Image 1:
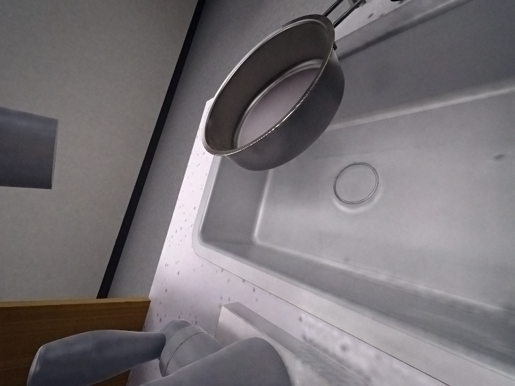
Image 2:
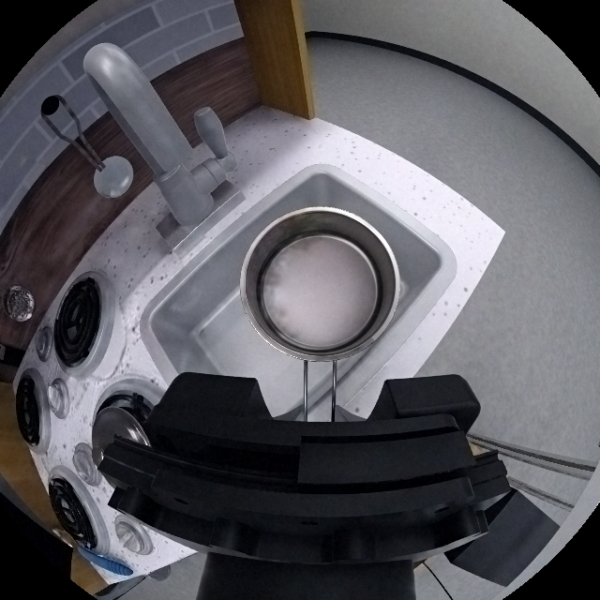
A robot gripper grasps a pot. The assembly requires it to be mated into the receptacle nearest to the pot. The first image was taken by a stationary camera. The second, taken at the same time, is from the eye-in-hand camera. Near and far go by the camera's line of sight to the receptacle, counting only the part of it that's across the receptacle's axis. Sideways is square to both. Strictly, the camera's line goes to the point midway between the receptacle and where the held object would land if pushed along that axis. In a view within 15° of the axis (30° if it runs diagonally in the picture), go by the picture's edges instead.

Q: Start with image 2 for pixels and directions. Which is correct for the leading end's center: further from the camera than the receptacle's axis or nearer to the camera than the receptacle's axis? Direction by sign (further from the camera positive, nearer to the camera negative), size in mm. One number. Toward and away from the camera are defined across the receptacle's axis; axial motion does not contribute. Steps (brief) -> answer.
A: Image 2: leading end at (319, 289), receptacle at (287, 290)
Image 1: leading end at (281, 117), receptacle at (307, 158)
Let g be the gap along the axis, d the offset away from image 2's camera, and s the offset to the right in image 2
s ≈ 23.6 mm
In image 2 it looks -9.5 mm out along the axis: 0.4 g + 0.91 d - 0.14 s = -9.5
In image 1 it looks 31.5 mm out along the axis: 0.67 g - 0.09 d + 0.73 s = 31.5
Solving: g = 19.3 mm, d = -15.3 mm
Final answer: -15.3
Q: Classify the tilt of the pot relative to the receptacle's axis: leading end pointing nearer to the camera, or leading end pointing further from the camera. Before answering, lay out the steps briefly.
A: Leading end at (319, 289)
20 mm back along its center line: (320, 281)
If it were straight, that would be at (318, 277)
The difference has a component of 4.2 px nearer to the camera
At about 1.47 px/mm, that's 4.2 / 1.47 = 2.9 mm
Its back end leans asin(2.9 / 20) = 8° that way, so its leading end points further from the camera
Final answer: further
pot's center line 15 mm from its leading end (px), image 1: (268, 102)
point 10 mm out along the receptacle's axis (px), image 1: (299, 151)
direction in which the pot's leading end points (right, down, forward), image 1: [0.63, 0.41, 0.66]
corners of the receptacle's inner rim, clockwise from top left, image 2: (144, 320), (319, 167), (448, 259), (245, 465)
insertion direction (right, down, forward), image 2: [0.13, 0.32, 0.94]
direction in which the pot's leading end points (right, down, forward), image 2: [0.07, 0.19, 0.98]
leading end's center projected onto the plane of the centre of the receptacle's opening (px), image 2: (321, 298)
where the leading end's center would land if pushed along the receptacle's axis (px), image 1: (297, 130)
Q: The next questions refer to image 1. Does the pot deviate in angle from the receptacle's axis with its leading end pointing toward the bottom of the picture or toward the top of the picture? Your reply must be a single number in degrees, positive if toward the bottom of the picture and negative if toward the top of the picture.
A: 8
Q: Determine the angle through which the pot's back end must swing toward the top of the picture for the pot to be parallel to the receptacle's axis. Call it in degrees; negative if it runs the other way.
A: -8
